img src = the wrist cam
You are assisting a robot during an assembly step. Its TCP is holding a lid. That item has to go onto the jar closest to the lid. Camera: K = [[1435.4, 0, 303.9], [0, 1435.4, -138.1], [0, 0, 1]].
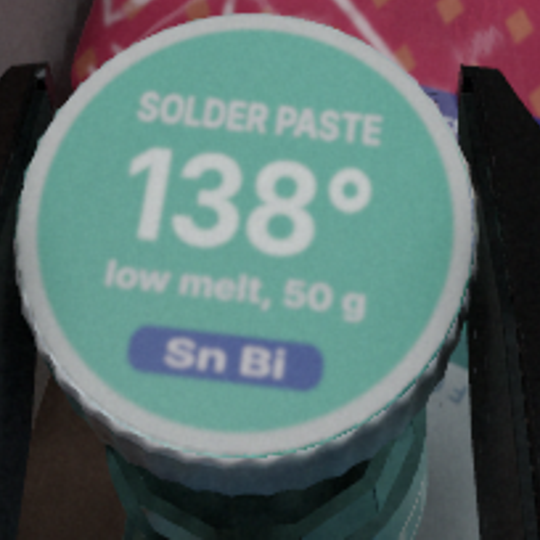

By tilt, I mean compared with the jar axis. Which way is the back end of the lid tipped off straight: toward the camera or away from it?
The back end is tipped toward the camera.
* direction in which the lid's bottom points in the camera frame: [0.01, 0.56, 0.83]
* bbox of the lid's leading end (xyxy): [34, 70, 467, 495]
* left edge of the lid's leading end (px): (38, 332)
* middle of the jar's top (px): (254, 378)
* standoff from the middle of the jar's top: 27.1 mm
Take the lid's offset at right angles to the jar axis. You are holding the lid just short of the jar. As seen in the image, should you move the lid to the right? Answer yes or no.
No
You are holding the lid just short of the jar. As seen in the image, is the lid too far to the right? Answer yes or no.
Yes
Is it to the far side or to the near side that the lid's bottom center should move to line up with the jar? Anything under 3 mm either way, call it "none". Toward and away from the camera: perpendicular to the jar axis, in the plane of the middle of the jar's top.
none
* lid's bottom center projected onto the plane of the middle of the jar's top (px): (284, 381)
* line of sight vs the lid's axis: 19°
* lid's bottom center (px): (251, 265)
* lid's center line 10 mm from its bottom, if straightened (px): (236, 211)
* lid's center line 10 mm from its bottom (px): (247, 224)
